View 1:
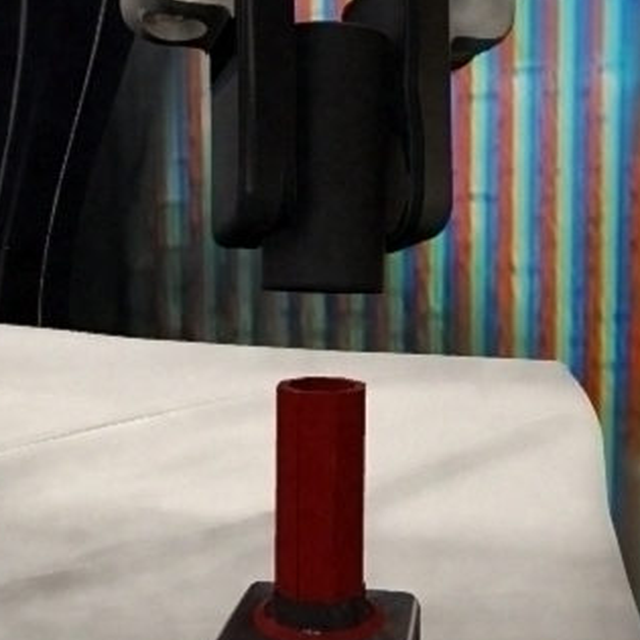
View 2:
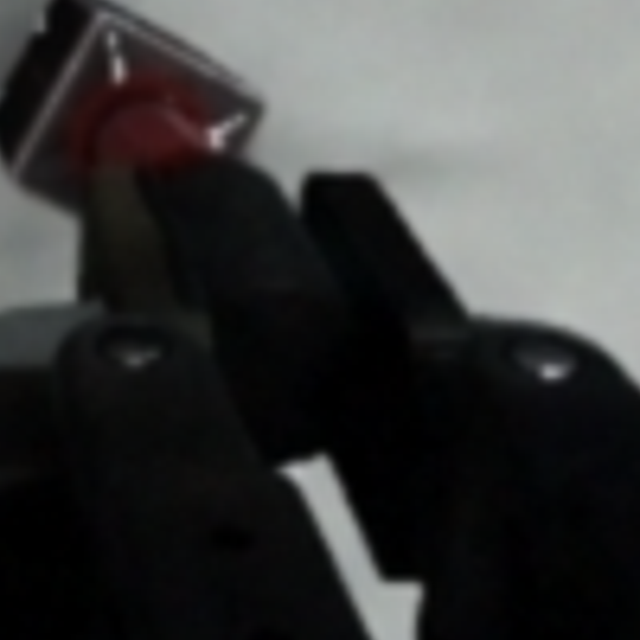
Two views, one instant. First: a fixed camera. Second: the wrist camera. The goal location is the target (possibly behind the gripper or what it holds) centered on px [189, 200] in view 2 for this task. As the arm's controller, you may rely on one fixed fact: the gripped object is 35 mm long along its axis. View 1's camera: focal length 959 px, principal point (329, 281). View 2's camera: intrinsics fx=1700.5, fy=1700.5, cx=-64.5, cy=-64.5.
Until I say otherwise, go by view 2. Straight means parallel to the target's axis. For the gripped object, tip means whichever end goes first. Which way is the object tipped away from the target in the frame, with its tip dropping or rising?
rising

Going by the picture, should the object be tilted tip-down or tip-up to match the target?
tip-down

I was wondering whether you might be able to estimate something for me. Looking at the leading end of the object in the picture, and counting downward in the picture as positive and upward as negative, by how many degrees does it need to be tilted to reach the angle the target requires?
+6°

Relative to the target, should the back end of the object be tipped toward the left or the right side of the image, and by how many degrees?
Toward the right side, 4 degrees

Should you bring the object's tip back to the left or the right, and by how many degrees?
The left, 4°
